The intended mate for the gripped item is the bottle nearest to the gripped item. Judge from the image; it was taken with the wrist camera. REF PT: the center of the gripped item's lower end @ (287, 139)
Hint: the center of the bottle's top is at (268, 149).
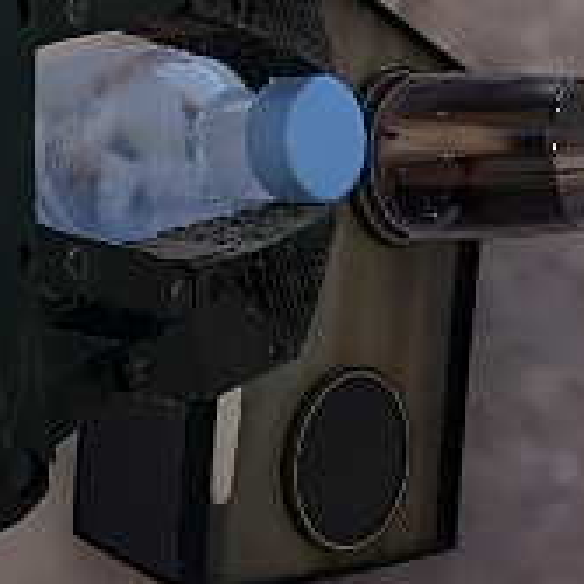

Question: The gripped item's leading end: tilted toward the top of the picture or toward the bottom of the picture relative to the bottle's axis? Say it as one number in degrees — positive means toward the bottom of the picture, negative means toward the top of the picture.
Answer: 0
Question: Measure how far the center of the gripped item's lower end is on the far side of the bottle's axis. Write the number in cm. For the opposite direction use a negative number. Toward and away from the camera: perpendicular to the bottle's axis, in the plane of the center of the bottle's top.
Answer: 0.01
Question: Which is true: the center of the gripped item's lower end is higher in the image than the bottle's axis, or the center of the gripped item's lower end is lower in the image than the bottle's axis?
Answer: higher
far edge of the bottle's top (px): (301, 149)
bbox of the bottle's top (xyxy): [233, 99, 301, 200]
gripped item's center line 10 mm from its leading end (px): (317, 139)
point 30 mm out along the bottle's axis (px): (360, 149)
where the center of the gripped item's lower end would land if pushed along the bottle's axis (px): (268, 139)
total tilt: 0°
